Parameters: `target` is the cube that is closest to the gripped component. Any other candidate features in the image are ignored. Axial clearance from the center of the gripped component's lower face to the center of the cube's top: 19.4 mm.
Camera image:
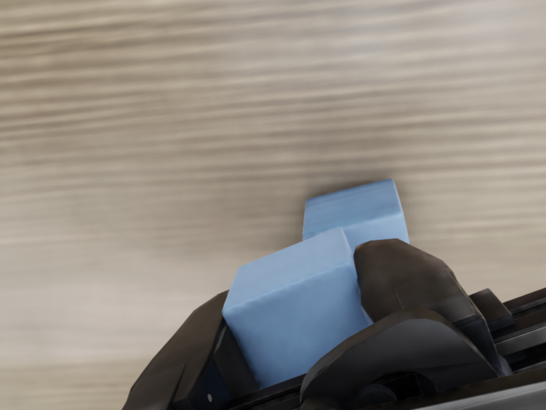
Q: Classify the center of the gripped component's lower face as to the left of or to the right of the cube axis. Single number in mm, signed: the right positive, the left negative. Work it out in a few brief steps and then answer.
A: Leading end at (309, 294), cube at (362, 267)
Gap along the axis ≈ 19.4 mm
Pushed straight on, it lands at (310, 257)
Its miss has a component of 51.1 px to the left
Scale that way ≈ 3.43 px/mm
Offset = 51.1 / 3.43 = 14.9 mm
Final answer: -14.9
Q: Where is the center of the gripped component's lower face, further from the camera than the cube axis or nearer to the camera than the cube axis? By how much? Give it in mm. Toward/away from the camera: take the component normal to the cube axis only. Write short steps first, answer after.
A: Leading end at (309, 294), cube at (362, 267)
Gap along the axis ≈ 19.4 mm
Pushed straight on, it lands at (310, 257)
Its miss has a component of 11.7 px nearer to the camera
Scale that way ≈ 2.97 px/mm
Offset = 11.7 / 2.97 = 3.9 mm
Final answer: nearer, 3.9 mm
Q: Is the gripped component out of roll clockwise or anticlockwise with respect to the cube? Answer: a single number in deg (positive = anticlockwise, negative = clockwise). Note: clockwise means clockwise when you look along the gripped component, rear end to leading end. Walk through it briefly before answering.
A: Across its leading end, its midline runs from (258, 314) to (362, 273)
Matched to the cube, that would run from (255, 306) to (364, 281)
So it's rolled about 9° anticlockwise
Final answer: +9
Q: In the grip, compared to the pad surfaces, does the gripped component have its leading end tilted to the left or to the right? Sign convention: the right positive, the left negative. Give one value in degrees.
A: +1
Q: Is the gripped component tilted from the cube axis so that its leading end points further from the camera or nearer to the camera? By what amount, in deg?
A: further, 11°
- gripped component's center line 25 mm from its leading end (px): (308, 339)
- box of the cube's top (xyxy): [300, 212, 421, 316]
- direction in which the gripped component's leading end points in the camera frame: [0.07, -0.23, 0.97]
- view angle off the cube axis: 31°
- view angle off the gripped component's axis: 23°
